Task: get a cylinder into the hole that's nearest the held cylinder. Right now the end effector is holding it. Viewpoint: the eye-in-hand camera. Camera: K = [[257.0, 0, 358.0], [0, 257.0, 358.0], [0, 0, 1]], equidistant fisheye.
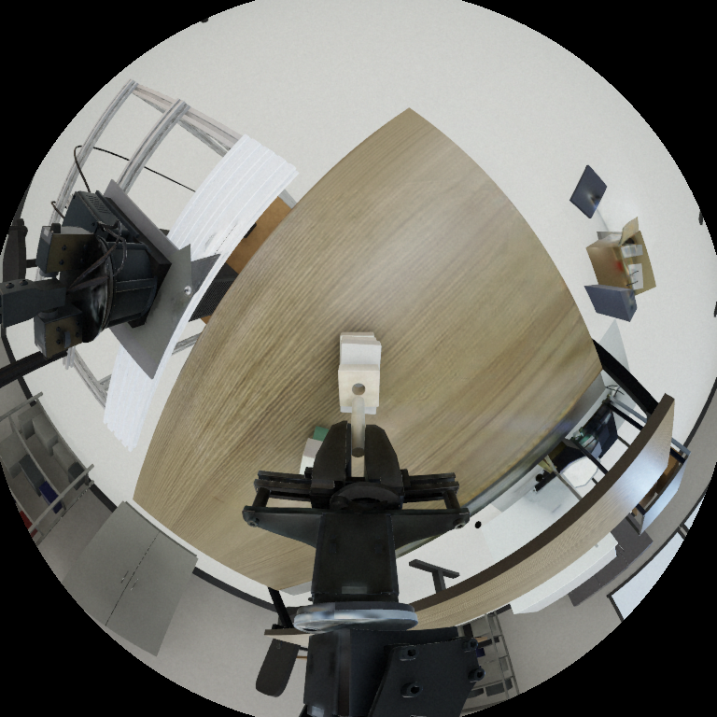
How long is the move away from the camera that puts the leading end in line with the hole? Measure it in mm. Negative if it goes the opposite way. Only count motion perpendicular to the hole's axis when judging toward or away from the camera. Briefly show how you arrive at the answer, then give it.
Leading end at (358, 401), hole at (358, 389)
Gap along the axis ≈ 9.1 mm
Pushed straight in, it lands at (358, 395)
Its miss has a component of 6.0 px farther from the camera
Scale that way ≈ 1.22 px/mm
Offset = 6.0 / 1.22 = 4.9 mm
Final answer: -4.9
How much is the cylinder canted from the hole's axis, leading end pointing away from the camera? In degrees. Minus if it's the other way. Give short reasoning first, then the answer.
If it were straight, the cylinder would be seen about 27° from end-on
It's seen about 37° from end-on
Its back end leans 37 - 27 = 10° farther from the camera, so its leading end points closer to the camera
Final answer: -10
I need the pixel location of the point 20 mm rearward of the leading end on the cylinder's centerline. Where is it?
(358, 419)
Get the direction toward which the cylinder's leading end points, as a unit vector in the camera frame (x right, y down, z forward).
[0.00, -0.46, 0.89]
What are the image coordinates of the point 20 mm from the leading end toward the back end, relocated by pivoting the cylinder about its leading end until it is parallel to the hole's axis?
(358, 415)
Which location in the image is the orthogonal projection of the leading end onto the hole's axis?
(358, 394)
